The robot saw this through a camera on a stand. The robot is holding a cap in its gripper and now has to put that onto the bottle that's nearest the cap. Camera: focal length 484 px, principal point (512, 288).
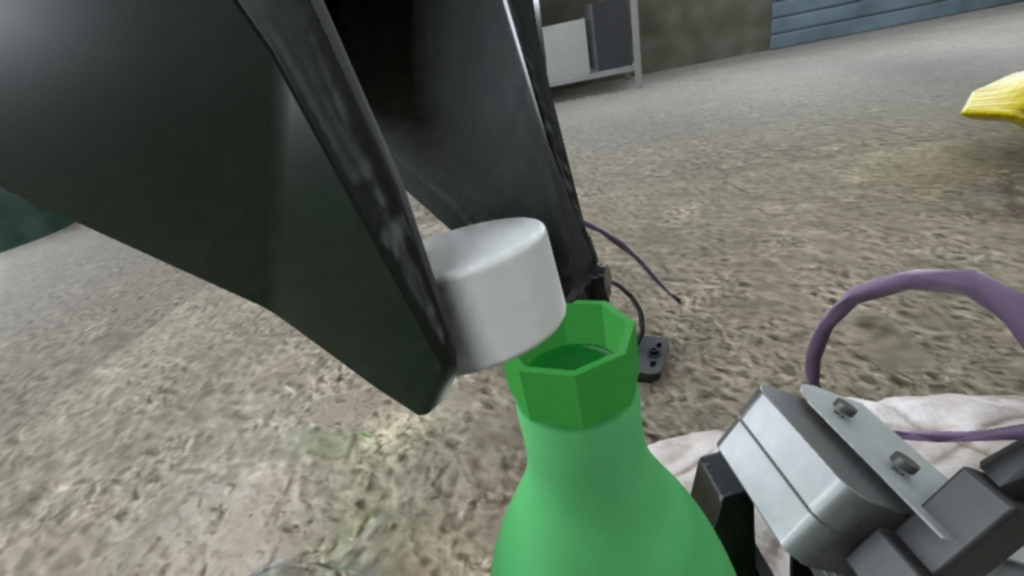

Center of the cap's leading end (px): (480, 329)
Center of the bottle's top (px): (566, 332)
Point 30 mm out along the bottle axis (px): (538, 168)
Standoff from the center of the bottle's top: 5.9 mm
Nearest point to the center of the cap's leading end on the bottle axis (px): (561, 305)
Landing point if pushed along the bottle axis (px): (488, 357)

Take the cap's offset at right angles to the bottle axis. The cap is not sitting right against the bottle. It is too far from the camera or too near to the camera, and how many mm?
Too near to the camera, by 2.5 mm.

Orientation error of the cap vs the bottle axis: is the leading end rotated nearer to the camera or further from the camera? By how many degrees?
8 degrees nearer

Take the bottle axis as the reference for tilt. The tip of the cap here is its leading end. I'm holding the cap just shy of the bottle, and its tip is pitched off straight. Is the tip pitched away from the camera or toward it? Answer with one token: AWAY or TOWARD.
TOWARD

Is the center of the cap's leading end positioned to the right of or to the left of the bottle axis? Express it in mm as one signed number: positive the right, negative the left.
-14.4

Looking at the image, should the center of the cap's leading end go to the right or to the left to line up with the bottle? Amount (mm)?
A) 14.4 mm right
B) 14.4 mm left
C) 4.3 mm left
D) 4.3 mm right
A

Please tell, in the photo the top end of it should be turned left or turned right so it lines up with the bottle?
right

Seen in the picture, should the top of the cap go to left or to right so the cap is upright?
right
